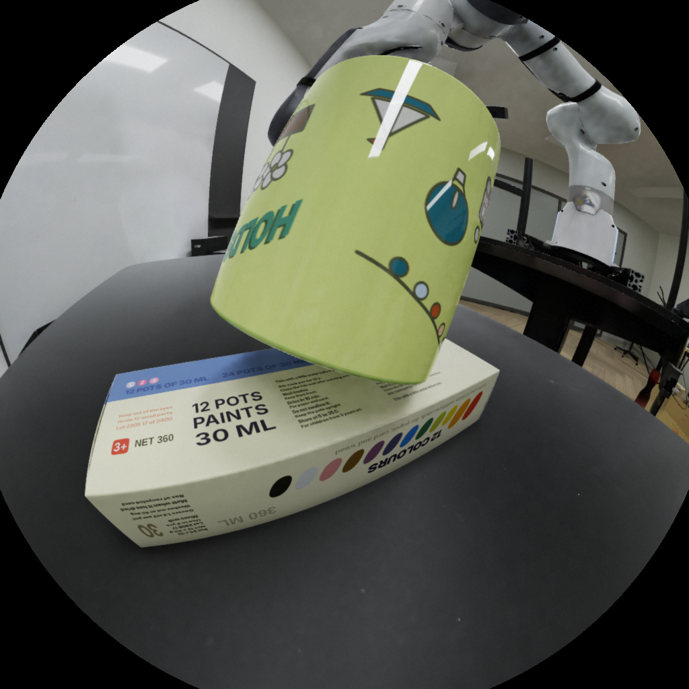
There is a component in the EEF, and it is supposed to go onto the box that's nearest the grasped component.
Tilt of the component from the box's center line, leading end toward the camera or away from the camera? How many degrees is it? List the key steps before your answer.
If it were straight, the component would be seen about 66° from end-on
It's seen about 80° from end-on
Its back end leans 80 - 66 = 14° away from the camera, so its leading end points toward the camera
=> toward, 14 deg

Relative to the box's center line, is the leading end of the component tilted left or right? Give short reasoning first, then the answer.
Leading end at (321, 333)
50 mm back along its center line: (367, 212)
If it were straight, that would be at (333, 197)
The difference has a component of 37.6 px right
At about 2.81 px/mm, that's 37.6 / 2.81 = 13.4 mm
Its back end leans asin(13.4 / 50) = 16° that way, so its leading end points left
=> left

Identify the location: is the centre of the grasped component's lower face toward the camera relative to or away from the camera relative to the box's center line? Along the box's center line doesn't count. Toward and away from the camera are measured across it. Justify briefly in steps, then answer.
Leading end at (321, 333), box at (323, 377)
Gap along the axis ≈ 24.8 mm
Pushed straight on, it lands at (317, 386)
Its miss has a component of 8.9 px toward the camera
Scale that way ≈ 1.3 px/mm
Offset = 8.9 / 1.3 = 6.8 mm
=> toward

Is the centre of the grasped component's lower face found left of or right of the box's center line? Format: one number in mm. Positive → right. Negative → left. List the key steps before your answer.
Leading end at (321, 333), box at (323, 377)
Gap along the axis ≈ 24.8 mm
Pushed straight on, it lands at (317, 386)
Its miss has a component of 5.2 px left
Scale that way ≈ 2.27 px/mm
Offset = 5.2 / 2.27 = 2.3 mm
=> -2.3
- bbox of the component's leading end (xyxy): [209, 297, 427, 387]
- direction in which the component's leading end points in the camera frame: [-0.35, 0.92, 0.18]
